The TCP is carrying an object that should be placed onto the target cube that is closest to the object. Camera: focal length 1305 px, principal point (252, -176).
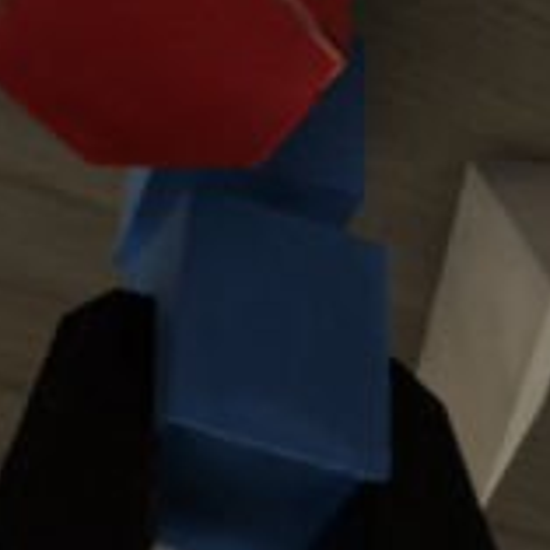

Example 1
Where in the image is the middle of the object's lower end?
(246, 269)

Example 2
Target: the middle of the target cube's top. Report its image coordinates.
(234, 232)

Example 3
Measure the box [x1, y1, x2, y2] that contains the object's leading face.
[111, 178, 391, 348]

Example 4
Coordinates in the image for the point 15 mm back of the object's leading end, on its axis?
(237, 379)

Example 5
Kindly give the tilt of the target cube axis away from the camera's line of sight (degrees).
56.0

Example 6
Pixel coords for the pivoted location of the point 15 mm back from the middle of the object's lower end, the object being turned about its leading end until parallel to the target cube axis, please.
(237, 379)

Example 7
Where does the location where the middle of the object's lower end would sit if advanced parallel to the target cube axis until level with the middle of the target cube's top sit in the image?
(252, 195)

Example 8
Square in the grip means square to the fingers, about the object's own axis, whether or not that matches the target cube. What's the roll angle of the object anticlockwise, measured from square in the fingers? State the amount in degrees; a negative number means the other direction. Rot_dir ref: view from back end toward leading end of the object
-7.5

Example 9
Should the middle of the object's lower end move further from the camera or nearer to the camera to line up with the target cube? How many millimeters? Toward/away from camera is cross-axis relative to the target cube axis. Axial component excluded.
9 mm further

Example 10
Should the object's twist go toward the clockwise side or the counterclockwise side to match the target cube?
counterclockwise

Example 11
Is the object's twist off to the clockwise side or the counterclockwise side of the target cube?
clockwise
